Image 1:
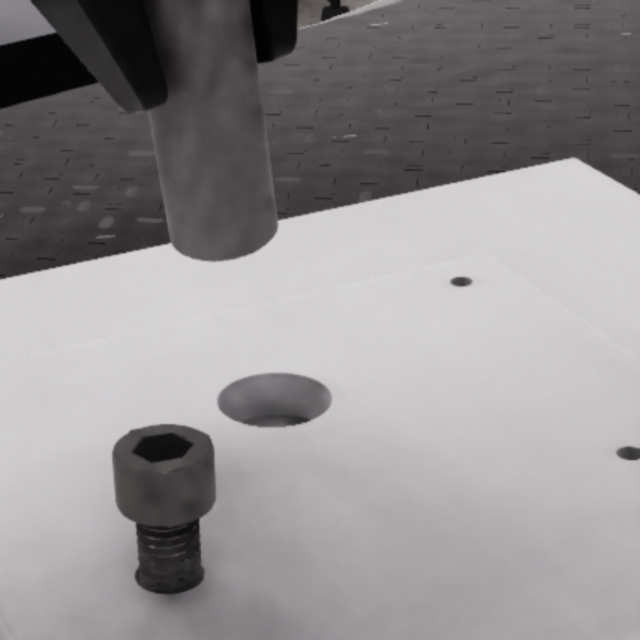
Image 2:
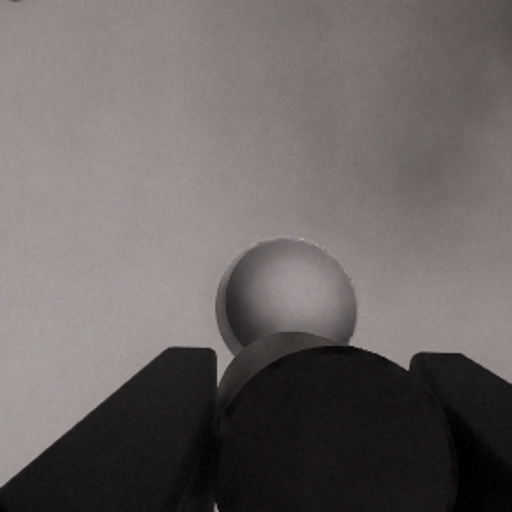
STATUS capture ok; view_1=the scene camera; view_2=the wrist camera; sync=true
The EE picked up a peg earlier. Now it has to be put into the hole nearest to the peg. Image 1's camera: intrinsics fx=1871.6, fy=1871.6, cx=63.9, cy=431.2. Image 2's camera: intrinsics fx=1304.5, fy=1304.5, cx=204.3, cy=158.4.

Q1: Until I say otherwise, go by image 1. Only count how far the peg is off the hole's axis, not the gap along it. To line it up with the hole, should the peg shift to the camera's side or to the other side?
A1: the camera's side
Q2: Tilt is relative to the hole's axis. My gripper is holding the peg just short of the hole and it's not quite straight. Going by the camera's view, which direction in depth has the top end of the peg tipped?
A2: Toward the camera
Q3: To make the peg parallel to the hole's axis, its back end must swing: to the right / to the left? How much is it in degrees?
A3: Right, 5°
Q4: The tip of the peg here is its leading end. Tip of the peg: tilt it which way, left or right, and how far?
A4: 5° to the left
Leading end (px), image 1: [224, 233]
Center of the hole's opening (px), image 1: [274, 398]
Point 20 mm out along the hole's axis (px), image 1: [271, 278]
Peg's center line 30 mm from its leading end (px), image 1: [196, 51]
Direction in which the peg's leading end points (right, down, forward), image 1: [0.18, 0.77, 0.61]
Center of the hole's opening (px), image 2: [285, 308]
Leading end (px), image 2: [293, 410]
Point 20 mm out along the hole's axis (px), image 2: [266, 327]
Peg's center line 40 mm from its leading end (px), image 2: [324, 454]
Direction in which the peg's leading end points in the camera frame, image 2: [0.01, 0.11, 0.99]
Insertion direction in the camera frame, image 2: [0.17, 0.01, 0.99]
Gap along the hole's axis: 25.3 mm
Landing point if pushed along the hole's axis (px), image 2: [313, 372]
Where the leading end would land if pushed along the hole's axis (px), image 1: [230, 384]
